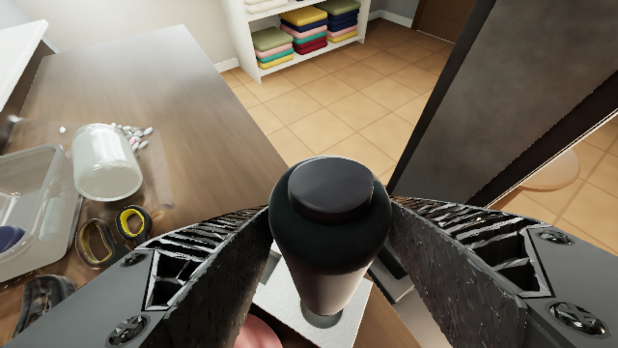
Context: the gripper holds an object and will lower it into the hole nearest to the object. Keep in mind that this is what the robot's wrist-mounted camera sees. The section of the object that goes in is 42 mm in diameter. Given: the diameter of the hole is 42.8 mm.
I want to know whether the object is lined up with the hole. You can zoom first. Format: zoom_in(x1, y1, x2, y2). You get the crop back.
zoom_in(220, 118, 450, 348)
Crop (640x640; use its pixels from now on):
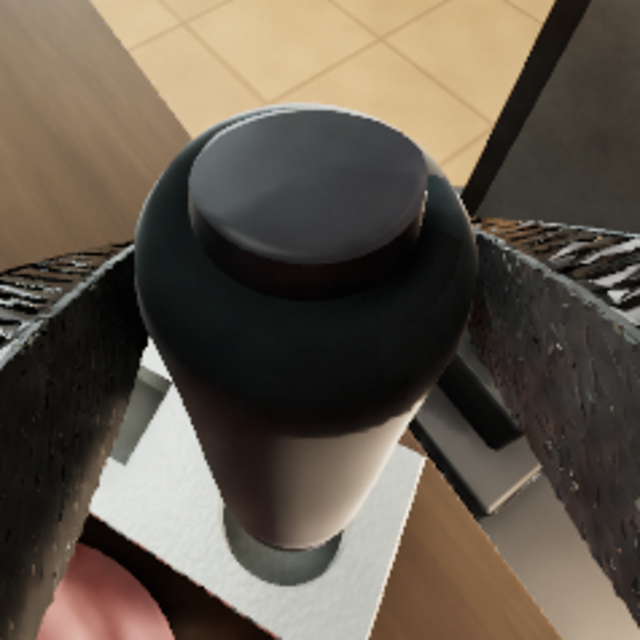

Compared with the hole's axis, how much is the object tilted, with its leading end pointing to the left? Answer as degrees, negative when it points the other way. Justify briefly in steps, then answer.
Leading end at (290, 476)
50 mm back along its center line: (293, 412)
If it were straight, that would be at (296, 439)
The difference has a component of 2.1 px to the left
At about 4.48 px/mm, that's 2.1 / 4.48 = 0.5 mm
Its back end leans asin(0.5 / 50) = 1° that way, so its leading end points to the right
Final answer: -1

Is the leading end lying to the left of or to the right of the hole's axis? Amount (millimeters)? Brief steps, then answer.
Leading end at (290, 476), hole at (285, 502)
Gap along the axis ≈ 23.5 mm
Pushed straight in, it lands at (287, 488)
Its miss has a component of 3.3 px to the right
Scale that way ≈ 3.15 px/mm
Offset = 3.3 / 3.15 = 1.0 mm
Final answer: 1.0 mm right

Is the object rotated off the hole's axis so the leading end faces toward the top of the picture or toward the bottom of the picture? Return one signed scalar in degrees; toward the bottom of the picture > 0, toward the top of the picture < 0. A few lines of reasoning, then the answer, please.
Leading end at (290, 476)
50 mm back along its center line: (293, 412)
If it were straight, that would be at (296, 439)
The difference has a component of 27.8 px toward the top of the picture
At about 4.81 px/mm, that's 27.8 / 4.81 = 5.8 mm
Its back end leans asin(5.8 / 50) = 7° that way, so its leading end points toward the bottom of the picture
Final answer: 7

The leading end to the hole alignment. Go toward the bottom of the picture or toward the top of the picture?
down

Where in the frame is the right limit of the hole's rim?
(353, 502)

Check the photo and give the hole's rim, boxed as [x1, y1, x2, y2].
[217, 429, 353, 586]

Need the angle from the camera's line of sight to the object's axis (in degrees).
15

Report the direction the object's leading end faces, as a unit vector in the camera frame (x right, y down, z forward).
[0.04, 0.69, 0.73]

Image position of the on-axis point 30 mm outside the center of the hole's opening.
(287, 488)

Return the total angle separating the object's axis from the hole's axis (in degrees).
7
